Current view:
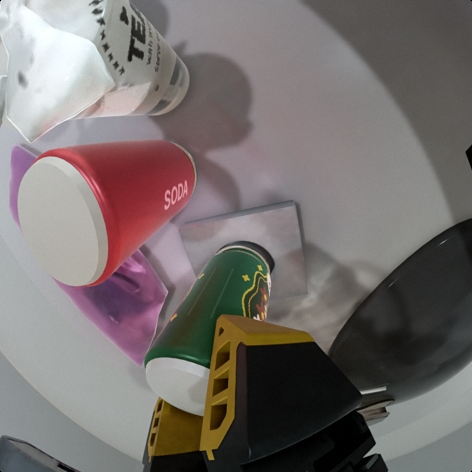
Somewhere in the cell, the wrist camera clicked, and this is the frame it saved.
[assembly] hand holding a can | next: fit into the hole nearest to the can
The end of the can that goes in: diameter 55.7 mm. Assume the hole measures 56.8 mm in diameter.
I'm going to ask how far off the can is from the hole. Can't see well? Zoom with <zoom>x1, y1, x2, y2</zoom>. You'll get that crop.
<zoom>100, 202, 370, 472</zoom>
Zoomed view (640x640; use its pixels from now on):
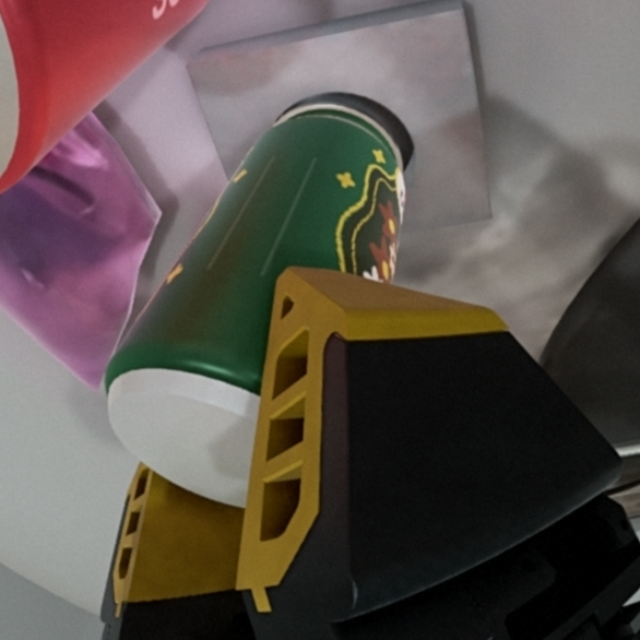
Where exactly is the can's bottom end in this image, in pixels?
(331, 166)
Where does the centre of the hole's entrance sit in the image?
(339, 160)
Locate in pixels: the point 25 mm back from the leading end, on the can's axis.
(317, 204)
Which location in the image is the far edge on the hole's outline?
(328, 219)
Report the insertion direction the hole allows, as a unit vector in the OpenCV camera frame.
[0.12, -0.39, 0.91]
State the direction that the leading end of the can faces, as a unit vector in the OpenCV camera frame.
[0.21, -0.37, 0.91]
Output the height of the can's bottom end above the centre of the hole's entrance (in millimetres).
3.9
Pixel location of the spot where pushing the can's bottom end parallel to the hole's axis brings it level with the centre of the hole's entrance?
(333, 160)
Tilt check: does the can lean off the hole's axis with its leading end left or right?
Right
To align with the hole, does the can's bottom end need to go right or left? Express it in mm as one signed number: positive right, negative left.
2.5
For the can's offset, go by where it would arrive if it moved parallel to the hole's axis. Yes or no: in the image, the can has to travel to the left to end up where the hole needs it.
No
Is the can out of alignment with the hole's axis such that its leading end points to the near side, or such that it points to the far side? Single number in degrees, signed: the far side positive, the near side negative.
1
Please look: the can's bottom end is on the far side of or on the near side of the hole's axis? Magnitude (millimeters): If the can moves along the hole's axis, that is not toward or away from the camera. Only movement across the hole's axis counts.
0.5 mm to the far side
